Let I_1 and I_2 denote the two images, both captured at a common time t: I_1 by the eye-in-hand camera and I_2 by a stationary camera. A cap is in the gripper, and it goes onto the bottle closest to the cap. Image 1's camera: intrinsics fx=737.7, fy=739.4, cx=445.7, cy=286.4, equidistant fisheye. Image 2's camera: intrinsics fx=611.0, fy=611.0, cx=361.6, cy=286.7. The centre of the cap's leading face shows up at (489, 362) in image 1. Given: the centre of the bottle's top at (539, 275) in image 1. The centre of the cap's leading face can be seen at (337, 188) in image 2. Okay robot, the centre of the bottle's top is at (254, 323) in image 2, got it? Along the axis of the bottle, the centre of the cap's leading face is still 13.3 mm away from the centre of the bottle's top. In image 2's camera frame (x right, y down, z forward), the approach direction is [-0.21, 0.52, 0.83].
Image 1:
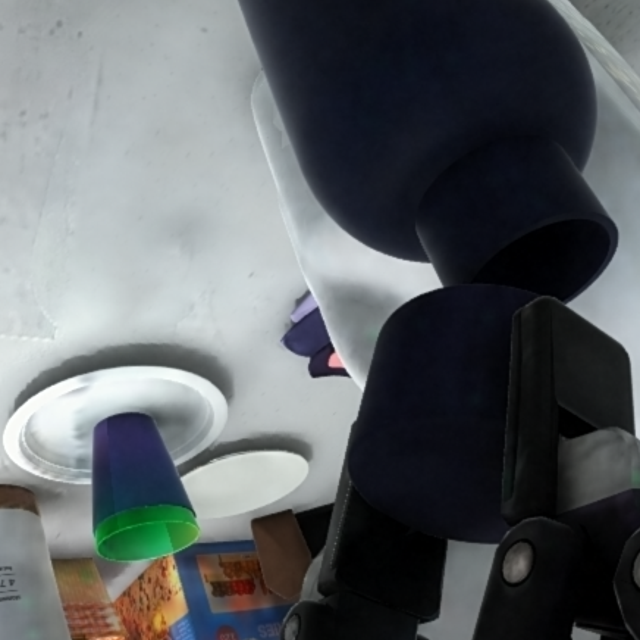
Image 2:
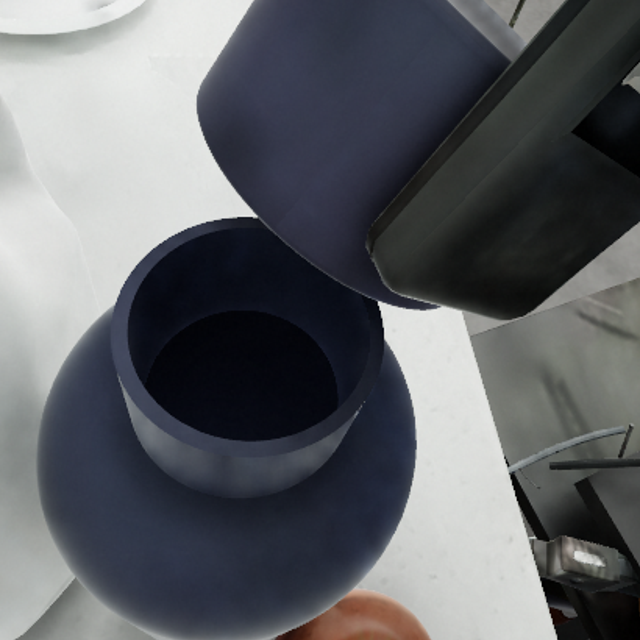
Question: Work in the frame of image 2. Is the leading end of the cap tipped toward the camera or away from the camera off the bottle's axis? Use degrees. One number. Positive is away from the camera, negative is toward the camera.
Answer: -21.5

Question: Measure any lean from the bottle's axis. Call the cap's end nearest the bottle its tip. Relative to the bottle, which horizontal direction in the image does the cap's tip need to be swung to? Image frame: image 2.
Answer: Right

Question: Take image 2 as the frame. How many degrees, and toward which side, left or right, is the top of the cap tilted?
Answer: 24.4 degrees, right

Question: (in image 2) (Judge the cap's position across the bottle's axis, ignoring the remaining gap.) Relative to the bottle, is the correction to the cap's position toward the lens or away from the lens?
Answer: Toward the lens
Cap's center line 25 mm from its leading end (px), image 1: (474, 477)
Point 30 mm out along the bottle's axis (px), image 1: (611, 401)
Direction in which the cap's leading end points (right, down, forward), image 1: [0.13, -0.70, 0.70]
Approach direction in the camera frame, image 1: [-0.38, -0.77, 0.51]
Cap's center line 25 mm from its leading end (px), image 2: (470, 33)
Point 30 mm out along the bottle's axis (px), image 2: (275, 176)
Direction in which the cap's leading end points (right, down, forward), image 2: [-0.62, 0.63, 0.47]
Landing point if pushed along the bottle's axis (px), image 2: (321, 245)
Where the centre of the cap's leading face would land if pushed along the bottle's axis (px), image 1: (461, 306)

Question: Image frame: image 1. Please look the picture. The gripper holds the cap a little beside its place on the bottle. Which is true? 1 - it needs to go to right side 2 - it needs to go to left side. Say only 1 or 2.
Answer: 1
